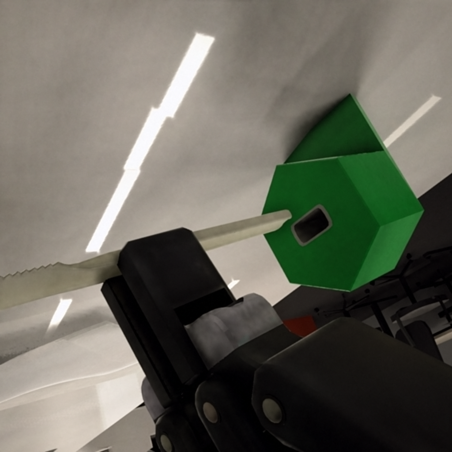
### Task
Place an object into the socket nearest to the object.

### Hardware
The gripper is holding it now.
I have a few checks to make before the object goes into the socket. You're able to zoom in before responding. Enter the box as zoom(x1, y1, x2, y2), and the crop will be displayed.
zoom(230, 120, 380, 270)
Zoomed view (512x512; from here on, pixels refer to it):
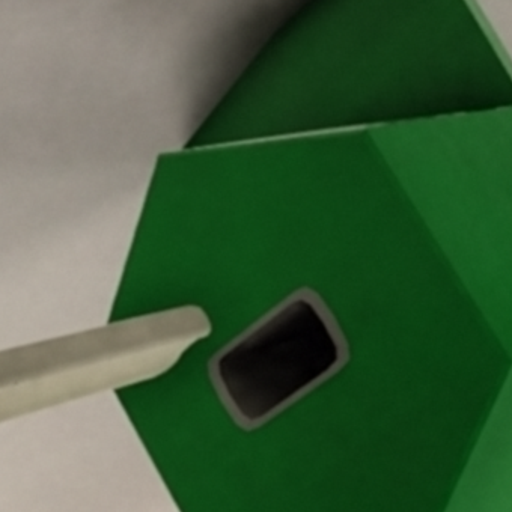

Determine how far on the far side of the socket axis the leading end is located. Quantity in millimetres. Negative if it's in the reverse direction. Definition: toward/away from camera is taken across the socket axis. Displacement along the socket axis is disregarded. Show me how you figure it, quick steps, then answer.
Leading end at [186, 337], socket at [275, 361]
Gap along the axis ≈ 9.7 mm
Pushed straight in, it lands at [240, 322]
Its miss has a component of 22.4 px to the far side
Scale that way ≈ 7.05 px/mm
Offset = 22.4 / 7.05 = 3.2 mm
Answer: +3.2

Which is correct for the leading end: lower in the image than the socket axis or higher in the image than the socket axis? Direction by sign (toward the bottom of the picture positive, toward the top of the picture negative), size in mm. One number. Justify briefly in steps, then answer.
Leading end at [186, 337], socket at [275, 361]
Gap along the axis ≈ 9.7 mm
Pushed straight in, it lands at [240, 322]
Its miss has a component of 46.6 px toward the top of the picture
Scale that way ≈ 8.9 px/mm
Offset = 46.6 / 8.9 = 5.2 mm
Answer: -5.2

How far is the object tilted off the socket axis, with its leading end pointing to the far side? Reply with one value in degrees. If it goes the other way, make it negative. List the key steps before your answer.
Leading end at [186, 337]
20 mm back along its center line: [61, 371]
If it were straight, that would be at [58, 372]
The difference has a component of 3.1 px to the near side
At about 6.93 px/mm, that's 3.1 / 6.93 = 0.4 mm
Its back end leans asin(0.4 / 20) = 1° that way, so its leading end points to the far side
Answer: +1

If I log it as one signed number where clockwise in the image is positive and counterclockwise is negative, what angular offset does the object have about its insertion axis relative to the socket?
-2°
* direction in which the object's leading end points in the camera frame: [0.71, -0.18, 0.68]
